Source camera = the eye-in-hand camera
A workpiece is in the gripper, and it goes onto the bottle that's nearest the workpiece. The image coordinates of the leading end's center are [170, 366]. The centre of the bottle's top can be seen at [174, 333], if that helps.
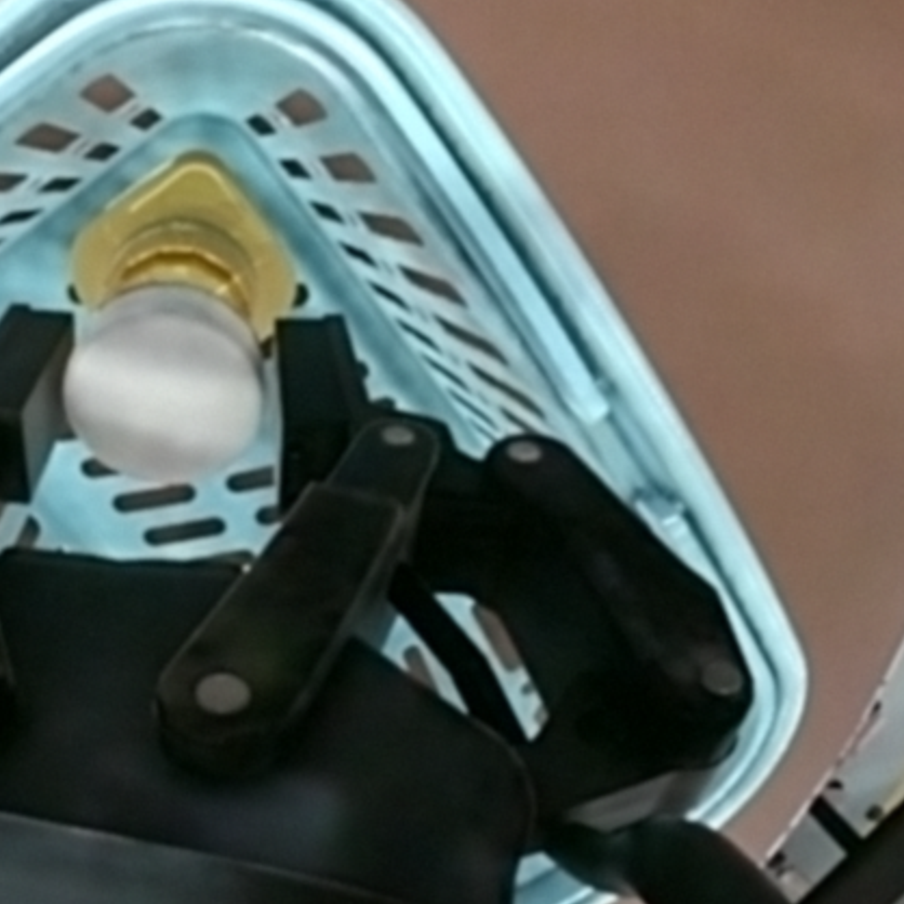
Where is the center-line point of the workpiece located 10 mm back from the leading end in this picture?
[165, 388]
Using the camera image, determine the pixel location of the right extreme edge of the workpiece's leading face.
[263, 380]
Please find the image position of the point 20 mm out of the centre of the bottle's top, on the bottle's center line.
[171, 359]
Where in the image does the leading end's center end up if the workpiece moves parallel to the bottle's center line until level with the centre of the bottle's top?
[171, 357]
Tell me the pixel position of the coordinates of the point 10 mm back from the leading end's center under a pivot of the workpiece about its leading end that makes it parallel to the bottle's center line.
[168, 381]
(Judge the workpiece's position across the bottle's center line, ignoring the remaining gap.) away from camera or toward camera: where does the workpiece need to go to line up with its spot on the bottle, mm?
toward camera, 5.6 mm
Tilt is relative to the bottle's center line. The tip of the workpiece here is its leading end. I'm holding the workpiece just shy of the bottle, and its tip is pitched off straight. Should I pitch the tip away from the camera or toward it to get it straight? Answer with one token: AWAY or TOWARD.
AWAY
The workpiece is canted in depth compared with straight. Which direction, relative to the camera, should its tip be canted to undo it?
Away from the camera
